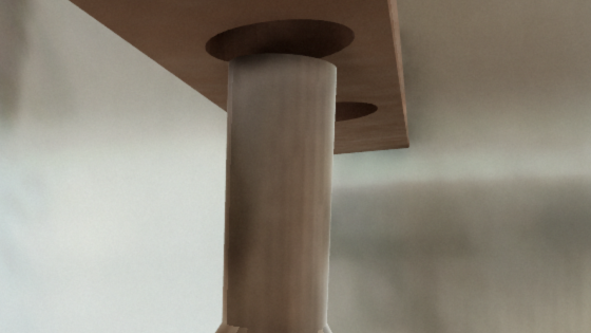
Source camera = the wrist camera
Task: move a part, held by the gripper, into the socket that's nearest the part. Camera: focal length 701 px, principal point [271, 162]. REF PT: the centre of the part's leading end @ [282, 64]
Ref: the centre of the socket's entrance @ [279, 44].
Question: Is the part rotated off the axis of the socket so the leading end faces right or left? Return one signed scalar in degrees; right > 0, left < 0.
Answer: 7
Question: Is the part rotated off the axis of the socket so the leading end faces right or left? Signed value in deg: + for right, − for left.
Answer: 7
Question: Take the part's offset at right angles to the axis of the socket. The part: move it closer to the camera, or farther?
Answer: Closer
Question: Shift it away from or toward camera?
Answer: Toward
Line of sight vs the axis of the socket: 73°
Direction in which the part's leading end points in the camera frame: [0.07, -0.99, 0.13]
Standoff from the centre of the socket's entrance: 3 mm
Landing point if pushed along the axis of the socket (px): [281, 47]
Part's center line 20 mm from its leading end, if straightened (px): [290, 193]
